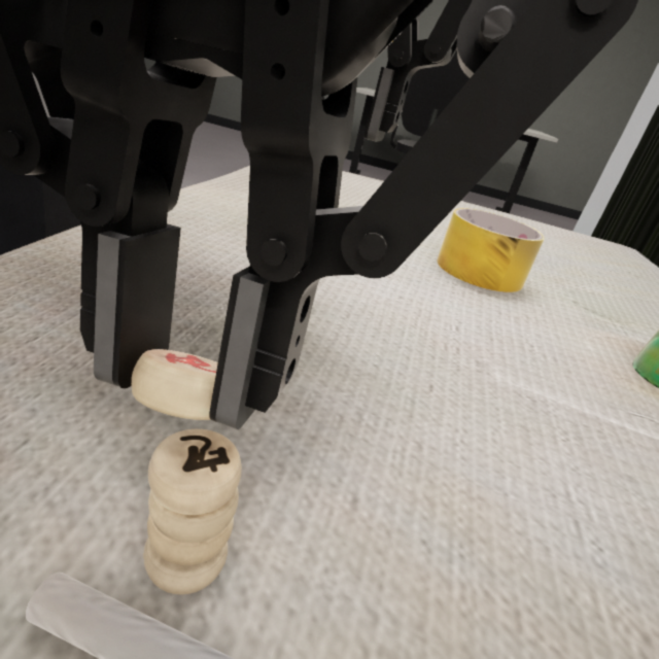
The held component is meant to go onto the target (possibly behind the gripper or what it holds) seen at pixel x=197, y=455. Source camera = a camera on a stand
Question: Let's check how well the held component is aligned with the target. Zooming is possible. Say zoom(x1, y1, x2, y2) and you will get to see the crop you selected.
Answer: zoom(40, 300, 290, 550)
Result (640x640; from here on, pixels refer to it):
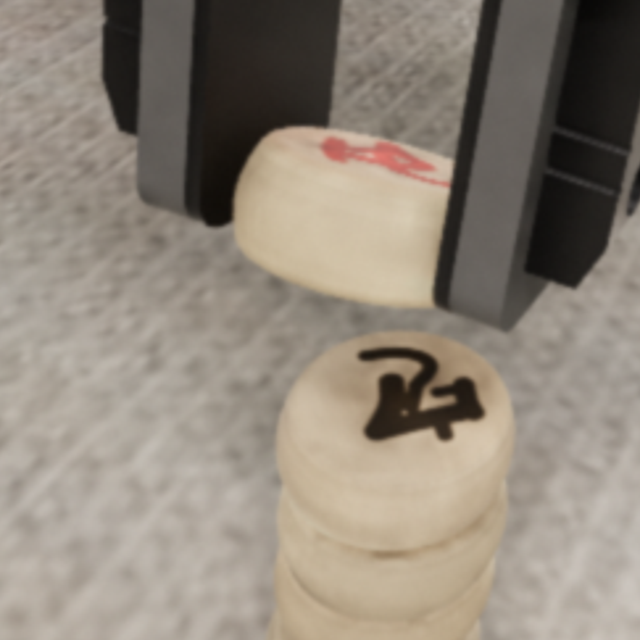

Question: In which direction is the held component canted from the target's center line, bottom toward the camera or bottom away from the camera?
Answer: toward

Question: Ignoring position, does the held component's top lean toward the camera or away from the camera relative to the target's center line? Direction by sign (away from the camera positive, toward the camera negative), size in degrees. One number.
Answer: 23

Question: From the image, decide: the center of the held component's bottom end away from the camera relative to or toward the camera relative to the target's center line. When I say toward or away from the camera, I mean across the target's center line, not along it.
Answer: toward

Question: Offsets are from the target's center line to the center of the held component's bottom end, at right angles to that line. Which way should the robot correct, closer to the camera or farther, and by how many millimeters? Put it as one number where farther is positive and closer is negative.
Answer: +3 mm
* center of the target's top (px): (402, 397)
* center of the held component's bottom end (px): (356, 268)
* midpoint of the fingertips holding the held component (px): (379, 167)
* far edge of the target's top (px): (408, 324)
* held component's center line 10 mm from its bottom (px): (384, 171)
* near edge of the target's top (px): (396, 481)
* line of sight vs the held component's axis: 74°
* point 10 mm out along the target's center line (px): (411, 326)
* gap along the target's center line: 19 mm
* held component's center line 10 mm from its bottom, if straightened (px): (363, 185)
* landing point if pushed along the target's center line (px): (343, 412)
